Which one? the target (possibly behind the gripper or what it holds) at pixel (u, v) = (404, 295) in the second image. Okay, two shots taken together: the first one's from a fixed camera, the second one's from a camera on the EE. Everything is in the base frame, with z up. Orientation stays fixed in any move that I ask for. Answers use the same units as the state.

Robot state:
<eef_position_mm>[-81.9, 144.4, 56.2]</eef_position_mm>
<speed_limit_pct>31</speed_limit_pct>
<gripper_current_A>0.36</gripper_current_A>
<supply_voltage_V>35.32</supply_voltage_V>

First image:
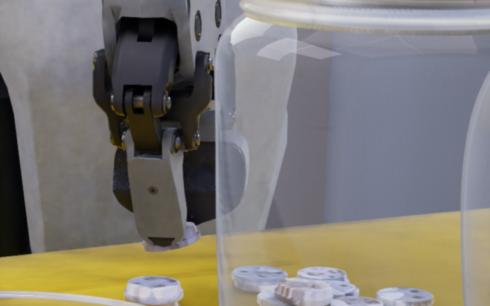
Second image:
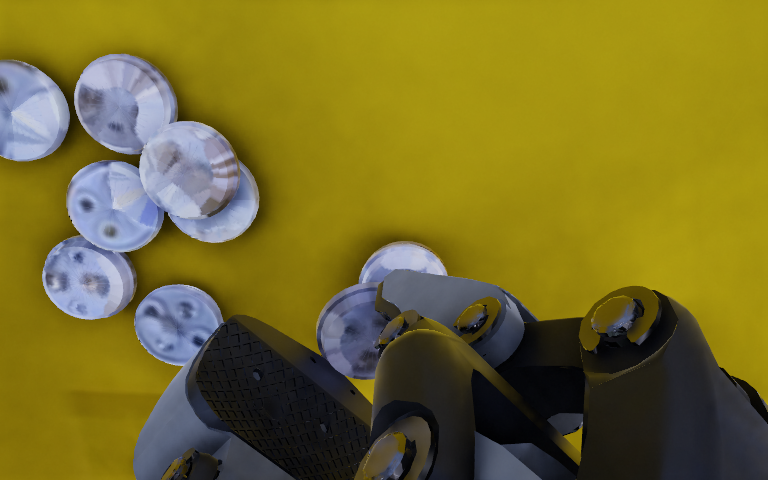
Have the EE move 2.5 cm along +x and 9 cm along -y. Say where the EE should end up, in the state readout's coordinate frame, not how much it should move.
[-56.9, 54.4, 56.2]
